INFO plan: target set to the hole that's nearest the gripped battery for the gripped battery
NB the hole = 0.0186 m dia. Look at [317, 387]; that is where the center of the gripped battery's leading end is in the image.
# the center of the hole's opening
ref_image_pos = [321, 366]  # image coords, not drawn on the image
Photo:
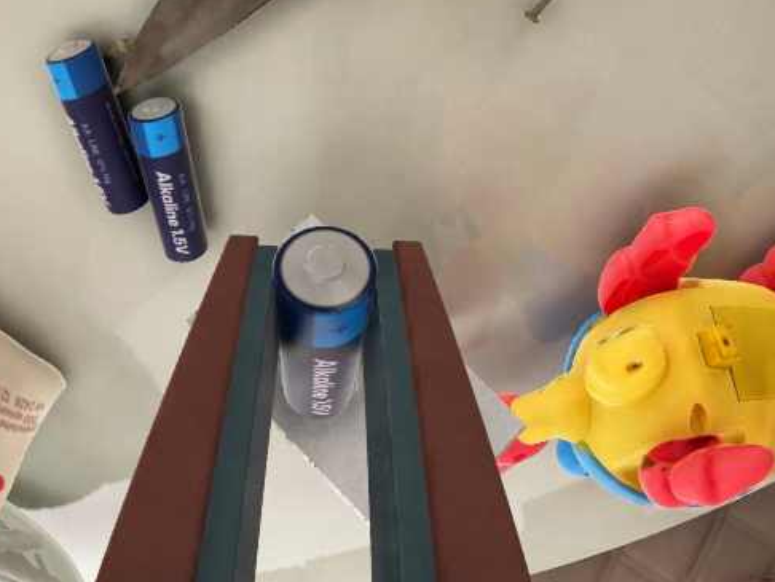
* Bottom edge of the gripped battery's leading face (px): [318, 420]

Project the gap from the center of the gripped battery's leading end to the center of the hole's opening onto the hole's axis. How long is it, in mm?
Can't tell exactly from nearly end-on: probably 0 to 5 mm. A side view would settle it.
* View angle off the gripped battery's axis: 18.9°

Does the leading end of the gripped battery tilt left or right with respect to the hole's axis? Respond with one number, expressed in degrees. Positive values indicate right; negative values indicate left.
-1.0
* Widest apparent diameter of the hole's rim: 87 px
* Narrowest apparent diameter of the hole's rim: 84 px

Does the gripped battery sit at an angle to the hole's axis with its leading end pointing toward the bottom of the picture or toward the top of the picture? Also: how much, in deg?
Down, 10.0°

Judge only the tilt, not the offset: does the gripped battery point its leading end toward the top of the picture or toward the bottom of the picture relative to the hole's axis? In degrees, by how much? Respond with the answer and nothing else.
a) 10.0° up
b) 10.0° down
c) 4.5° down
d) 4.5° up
b

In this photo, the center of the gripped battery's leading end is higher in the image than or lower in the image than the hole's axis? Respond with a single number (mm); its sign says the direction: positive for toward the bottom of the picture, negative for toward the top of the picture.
5.3

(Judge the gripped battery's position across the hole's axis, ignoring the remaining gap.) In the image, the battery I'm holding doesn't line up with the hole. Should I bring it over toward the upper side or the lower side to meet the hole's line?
upper
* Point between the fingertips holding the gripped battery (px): [322, 307]
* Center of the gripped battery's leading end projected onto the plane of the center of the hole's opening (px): [317, 390]
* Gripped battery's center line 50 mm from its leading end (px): [325, 262]
